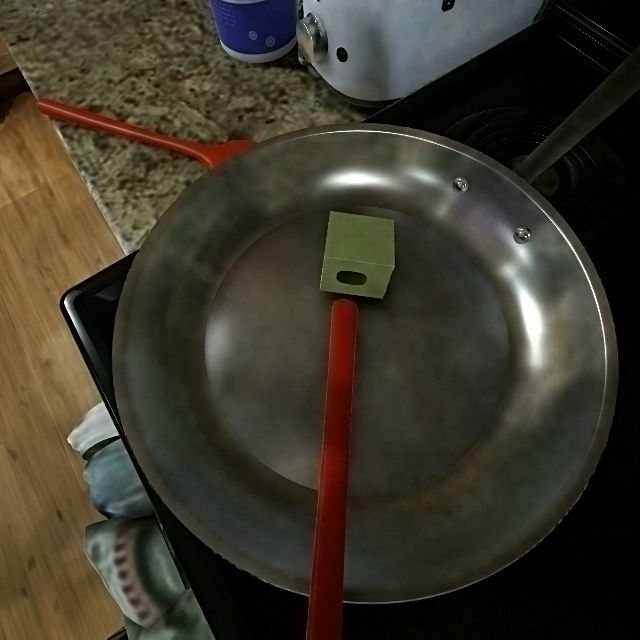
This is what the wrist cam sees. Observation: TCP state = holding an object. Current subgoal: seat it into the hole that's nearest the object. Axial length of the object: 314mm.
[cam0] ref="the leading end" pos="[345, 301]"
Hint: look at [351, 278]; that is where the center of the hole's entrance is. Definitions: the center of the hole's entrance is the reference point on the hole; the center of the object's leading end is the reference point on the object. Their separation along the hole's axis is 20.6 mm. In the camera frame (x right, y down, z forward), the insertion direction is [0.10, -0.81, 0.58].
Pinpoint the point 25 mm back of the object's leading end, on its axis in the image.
[343, 331]
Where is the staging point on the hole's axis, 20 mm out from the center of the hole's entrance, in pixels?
[350, 300]
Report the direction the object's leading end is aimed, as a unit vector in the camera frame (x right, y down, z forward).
[0.09, -0.78, 0.62]
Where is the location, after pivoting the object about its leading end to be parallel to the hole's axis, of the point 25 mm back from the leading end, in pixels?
[342, 333]
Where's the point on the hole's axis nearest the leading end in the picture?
[350, 301]
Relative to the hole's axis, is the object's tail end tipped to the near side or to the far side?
Near side
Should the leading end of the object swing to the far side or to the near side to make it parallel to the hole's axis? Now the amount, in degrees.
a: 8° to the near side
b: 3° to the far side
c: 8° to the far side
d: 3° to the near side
d
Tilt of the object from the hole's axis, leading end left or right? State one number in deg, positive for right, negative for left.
-1
